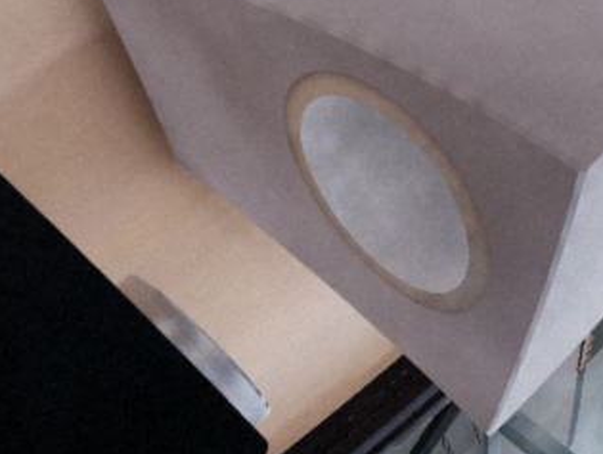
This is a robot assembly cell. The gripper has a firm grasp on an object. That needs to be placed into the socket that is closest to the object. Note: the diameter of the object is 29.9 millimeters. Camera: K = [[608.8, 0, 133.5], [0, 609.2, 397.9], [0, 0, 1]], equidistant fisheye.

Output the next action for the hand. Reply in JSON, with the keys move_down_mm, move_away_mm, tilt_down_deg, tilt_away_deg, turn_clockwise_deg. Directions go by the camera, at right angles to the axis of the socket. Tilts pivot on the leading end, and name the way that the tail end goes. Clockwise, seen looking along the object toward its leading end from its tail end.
{"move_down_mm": -0.5, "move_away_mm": -15.8, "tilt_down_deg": -8, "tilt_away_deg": 0, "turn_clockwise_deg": 0}
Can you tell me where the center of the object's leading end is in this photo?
(199, 342)
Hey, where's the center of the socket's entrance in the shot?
(379, 198)
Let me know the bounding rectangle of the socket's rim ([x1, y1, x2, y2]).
[300, 95, 468, 292]
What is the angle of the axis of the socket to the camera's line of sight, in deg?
62
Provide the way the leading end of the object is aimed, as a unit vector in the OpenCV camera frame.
[0.70, -0.71, -0.03]
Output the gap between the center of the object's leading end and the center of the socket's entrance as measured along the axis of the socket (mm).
30.3
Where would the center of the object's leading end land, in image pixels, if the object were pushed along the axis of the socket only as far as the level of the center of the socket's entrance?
(345, 228)
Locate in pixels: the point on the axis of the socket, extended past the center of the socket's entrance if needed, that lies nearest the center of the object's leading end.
(208, 330)
